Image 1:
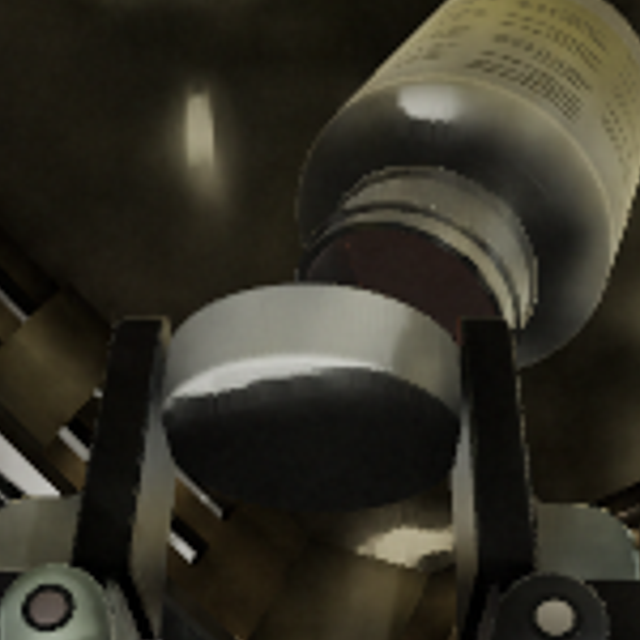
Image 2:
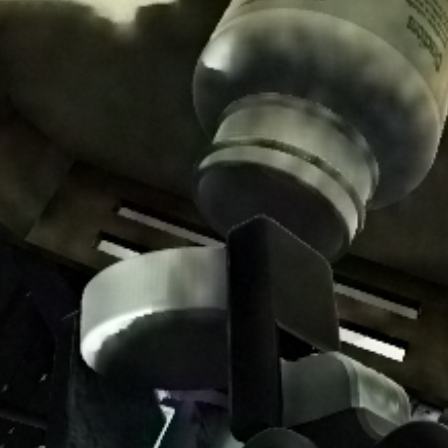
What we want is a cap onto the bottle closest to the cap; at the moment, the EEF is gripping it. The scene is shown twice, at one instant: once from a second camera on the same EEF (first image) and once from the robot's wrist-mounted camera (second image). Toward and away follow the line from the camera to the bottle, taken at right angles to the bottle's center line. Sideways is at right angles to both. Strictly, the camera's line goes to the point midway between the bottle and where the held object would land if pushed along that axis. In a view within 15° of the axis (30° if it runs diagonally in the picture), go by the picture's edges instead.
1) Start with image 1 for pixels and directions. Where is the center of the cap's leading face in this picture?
[315, 375]

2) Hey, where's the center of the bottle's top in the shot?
[397, 321]

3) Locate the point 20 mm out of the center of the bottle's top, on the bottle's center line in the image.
[350, 398]

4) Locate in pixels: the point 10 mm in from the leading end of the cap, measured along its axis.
[311, 440]

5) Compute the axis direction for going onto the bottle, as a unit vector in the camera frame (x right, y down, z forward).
[0.40, -0.55, 0.73]

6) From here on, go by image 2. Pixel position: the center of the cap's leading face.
[189, 300]

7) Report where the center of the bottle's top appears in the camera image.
[268, 218]

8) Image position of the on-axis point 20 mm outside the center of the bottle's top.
[230, 300]

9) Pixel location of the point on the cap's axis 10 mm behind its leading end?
[191, 349]

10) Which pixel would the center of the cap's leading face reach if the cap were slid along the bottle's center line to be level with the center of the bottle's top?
[238, 203]

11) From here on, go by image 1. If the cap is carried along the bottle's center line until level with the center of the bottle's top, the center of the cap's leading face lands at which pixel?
[375, 284]

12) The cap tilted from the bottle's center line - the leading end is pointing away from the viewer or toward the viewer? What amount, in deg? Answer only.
10 degrees toward

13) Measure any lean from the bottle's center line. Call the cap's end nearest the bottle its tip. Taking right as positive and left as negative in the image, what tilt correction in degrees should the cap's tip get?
25°

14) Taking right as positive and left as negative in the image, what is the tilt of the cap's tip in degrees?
-25°

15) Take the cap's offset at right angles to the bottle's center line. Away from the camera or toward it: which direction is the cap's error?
Toward the camera.

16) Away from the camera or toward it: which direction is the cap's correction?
Away from the camera.

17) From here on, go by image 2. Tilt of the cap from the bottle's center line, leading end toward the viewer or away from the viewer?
away

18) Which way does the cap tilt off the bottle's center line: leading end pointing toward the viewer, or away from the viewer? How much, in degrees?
5 degrees away
